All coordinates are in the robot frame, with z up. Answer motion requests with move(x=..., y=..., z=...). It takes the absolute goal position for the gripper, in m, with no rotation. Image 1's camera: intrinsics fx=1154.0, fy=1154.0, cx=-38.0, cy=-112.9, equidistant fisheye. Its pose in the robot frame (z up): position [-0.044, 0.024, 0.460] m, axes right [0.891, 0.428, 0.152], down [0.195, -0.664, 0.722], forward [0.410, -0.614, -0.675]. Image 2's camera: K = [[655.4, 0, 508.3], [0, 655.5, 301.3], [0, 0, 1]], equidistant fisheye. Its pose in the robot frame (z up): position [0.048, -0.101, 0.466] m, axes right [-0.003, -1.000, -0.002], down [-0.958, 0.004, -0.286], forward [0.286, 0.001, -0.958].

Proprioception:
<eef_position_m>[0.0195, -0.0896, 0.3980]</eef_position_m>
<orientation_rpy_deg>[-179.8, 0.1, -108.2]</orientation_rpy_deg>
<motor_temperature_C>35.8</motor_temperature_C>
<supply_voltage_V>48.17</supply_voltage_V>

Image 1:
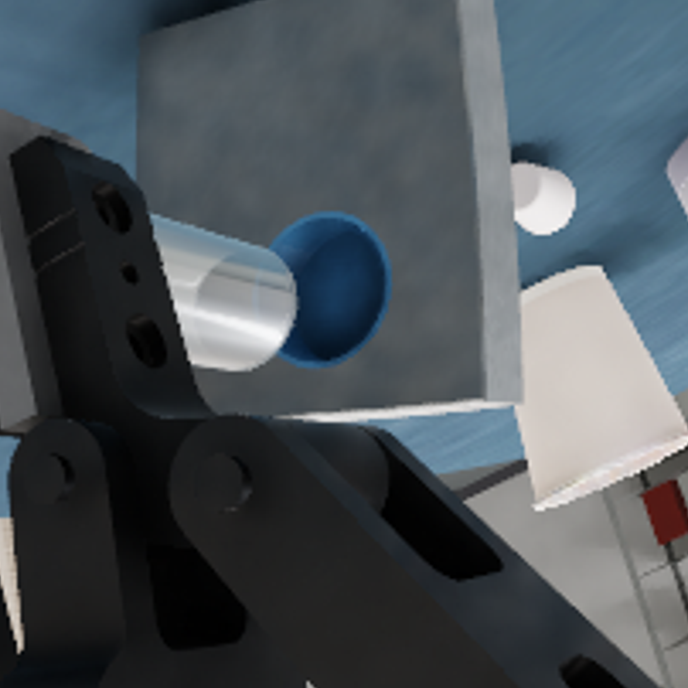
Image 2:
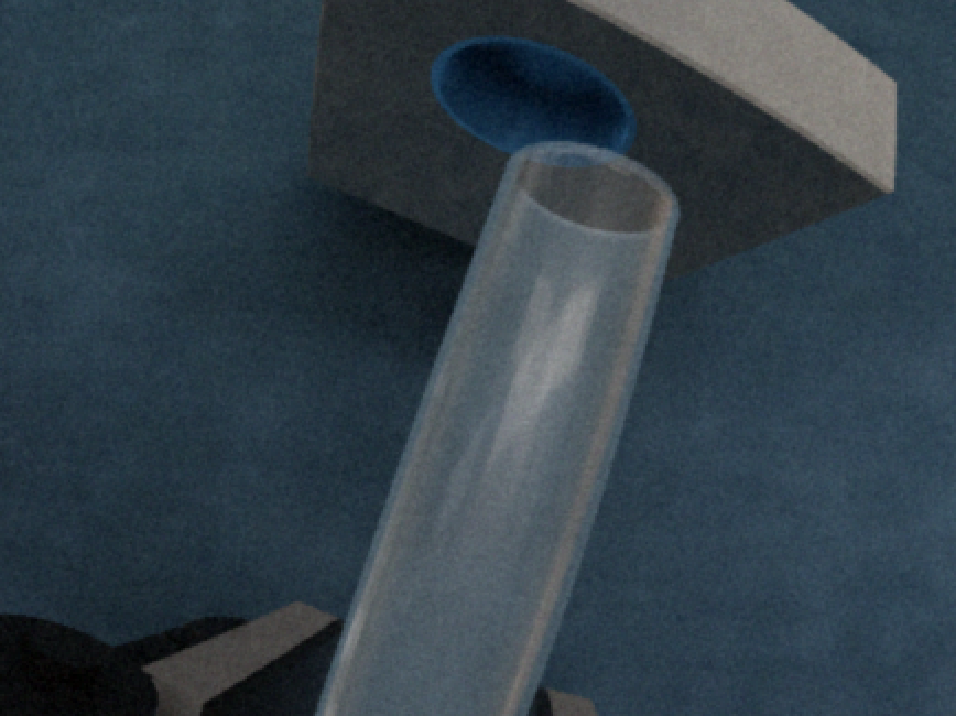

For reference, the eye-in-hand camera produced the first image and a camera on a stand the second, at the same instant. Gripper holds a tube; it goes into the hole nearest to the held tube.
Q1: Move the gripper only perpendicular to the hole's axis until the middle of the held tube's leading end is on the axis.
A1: move(x=0.0227, y=-0.0799, z=0.3981)
